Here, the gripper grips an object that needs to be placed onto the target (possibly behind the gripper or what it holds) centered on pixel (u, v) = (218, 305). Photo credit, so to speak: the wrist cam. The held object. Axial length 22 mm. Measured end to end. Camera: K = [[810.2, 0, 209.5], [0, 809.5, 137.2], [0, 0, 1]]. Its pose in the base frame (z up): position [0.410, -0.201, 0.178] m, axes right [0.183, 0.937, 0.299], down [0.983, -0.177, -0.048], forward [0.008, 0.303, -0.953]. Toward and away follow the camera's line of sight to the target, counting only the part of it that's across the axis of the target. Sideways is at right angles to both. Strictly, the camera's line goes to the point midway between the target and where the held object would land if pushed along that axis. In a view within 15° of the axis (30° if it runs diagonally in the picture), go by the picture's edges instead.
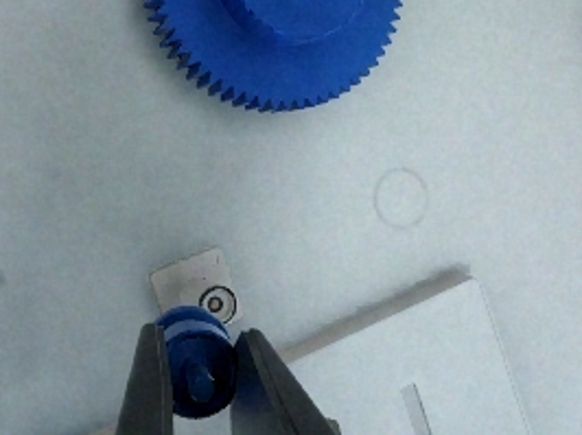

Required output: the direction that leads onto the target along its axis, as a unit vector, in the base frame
[0.00, 0.00, -1.00]
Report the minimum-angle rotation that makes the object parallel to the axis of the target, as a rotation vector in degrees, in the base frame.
[-10, -1, 0]
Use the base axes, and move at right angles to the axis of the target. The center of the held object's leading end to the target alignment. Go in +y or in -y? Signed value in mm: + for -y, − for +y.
-15.4
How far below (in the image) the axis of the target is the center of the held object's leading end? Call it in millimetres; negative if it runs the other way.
9.6
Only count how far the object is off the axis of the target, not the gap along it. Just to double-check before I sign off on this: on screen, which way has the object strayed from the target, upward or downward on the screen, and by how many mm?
Downward, 9.6 mm
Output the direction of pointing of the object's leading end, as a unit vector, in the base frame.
[-0.02, 0.18, -0.98]
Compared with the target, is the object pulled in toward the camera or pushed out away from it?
Pulled in
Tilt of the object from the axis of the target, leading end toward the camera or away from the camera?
Away
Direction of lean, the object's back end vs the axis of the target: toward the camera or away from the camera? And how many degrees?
7° toward
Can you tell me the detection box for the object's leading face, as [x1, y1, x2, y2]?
[142, 304, 230, 392]
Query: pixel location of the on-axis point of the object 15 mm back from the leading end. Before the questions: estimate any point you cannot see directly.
[197, 374]
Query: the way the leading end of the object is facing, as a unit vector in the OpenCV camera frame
[-0.13, 0.00, 0.99]
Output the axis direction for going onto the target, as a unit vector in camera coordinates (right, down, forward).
[-0.30, 0.05, 0.95]
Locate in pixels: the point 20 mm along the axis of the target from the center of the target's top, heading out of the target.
[251, 322]
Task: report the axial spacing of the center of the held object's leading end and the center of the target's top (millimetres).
29.9
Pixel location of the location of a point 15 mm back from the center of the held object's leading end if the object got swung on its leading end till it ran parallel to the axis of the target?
[214, 368]
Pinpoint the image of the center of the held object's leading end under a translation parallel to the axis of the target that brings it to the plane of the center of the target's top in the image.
[146, 318]
